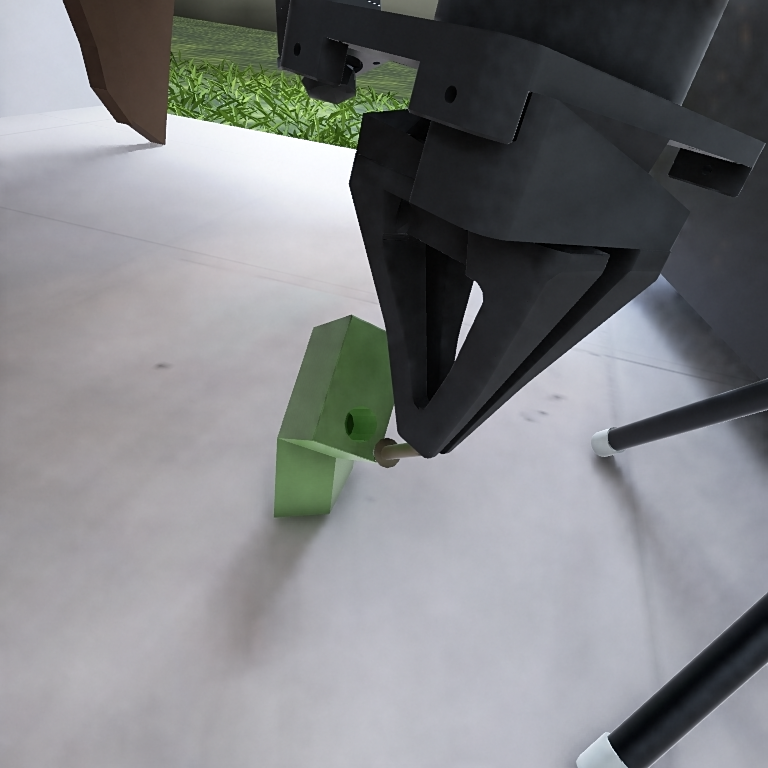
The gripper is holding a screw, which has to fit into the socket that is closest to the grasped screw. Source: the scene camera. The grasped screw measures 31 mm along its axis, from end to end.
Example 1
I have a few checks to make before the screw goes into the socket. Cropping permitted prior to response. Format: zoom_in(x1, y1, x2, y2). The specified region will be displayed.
zoom_in(310, 390, 450, 530)
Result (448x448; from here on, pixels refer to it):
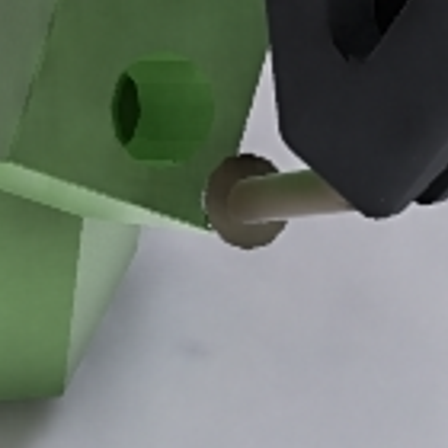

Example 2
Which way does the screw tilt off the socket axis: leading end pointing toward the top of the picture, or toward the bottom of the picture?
down

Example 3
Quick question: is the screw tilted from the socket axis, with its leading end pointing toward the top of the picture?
no

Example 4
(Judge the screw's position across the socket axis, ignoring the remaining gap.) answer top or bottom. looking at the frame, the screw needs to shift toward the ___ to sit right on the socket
top

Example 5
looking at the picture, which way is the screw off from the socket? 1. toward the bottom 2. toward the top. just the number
1

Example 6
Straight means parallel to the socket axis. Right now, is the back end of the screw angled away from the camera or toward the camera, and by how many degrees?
Toward the camera, 4.6 degrees

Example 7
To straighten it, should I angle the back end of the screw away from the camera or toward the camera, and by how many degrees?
Away from the camera, 4.6 degrees

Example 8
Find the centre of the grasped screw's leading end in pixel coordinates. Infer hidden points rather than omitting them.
[235, 202]

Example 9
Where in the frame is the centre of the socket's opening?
[163, 109]

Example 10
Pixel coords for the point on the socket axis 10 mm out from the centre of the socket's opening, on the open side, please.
[206, 110]

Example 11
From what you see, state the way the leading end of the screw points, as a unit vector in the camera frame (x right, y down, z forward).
[-0.44, 0.16, 0.88]

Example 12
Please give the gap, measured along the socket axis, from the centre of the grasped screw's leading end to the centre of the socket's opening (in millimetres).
12.8 mm

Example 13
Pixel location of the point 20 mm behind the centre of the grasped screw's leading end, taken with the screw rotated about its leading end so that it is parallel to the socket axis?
[337, 212]

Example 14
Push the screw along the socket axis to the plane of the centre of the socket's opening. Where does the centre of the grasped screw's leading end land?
[179, 197]
